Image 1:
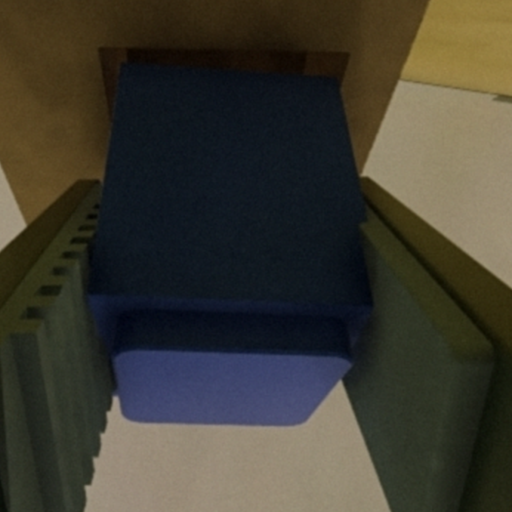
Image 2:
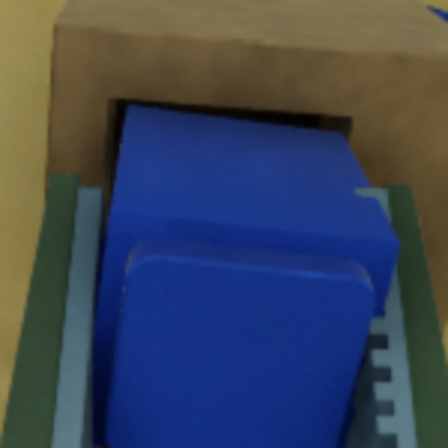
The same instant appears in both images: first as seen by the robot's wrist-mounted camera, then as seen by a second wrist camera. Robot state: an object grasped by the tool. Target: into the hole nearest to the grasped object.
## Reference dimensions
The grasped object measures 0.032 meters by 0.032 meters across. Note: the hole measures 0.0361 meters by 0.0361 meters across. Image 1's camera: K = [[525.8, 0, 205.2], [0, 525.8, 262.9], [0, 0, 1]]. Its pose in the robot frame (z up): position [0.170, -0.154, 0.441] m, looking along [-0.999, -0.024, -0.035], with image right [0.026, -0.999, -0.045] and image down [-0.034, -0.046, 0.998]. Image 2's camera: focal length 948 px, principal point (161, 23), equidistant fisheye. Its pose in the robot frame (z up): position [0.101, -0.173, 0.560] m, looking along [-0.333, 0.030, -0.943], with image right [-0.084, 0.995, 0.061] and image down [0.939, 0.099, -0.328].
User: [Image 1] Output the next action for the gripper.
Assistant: Turn the object 3.2 degrees anticlockwise, as seen from its rear end. Then push it straight in.
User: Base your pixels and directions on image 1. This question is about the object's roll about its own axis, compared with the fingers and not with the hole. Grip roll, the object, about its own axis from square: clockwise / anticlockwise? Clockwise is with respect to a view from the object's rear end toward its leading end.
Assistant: Clockwise
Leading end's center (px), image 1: (219, 148)
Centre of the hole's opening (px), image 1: (219, 143)
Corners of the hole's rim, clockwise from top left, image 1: (97, 46), (351, 51), (305, 211), (124, 208)
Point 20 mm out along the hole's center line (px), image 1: (221, 238)
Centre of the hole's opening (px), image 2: (219, 220)
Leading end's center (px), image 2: (219, 219)
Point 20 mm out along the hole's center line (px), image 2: (225, 280)
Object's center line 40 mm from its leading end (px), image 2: (235, 359)
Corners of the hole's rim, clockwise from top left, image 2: (108, 97), (353, 116), (319, 329), (94, 314)
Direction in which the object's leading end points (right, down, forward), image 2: [0.01, -0.20, 0.98]
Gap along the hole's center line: 0.7 mm
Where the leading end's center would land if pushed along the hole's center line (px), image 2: (219, 217)
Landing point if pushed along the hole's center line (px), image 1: (219, 145)
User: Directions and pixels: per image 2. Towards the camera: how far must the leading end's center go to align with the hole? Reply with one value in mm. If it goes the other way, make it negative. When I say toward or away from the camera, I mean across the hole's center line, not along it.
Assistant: -0.6
